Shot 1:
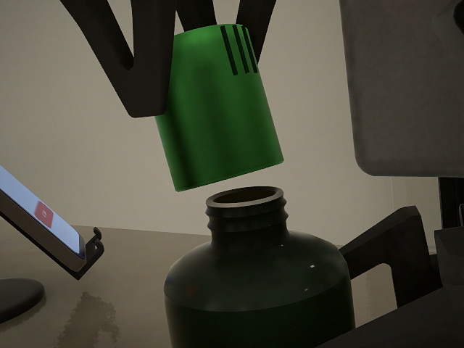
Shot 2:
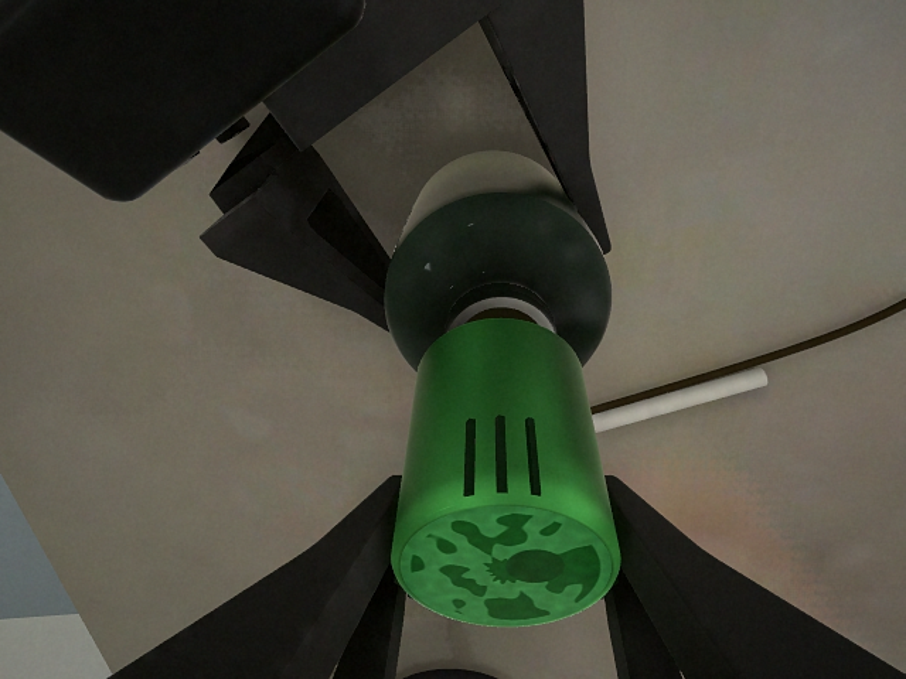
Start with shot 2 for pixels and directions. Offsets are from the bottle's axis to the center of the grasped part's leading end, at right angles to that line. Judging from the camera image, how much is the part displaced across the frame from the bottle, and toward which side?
0.9 mm toward the left
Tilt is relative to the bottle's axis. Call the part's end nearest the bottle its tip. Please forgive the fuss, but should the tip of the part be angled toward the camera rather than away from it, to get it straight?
No
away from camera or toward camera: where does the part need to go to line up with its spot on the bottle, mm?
toward camera, 5.5 mm
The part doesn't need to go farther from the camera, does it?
No, it doesn't.
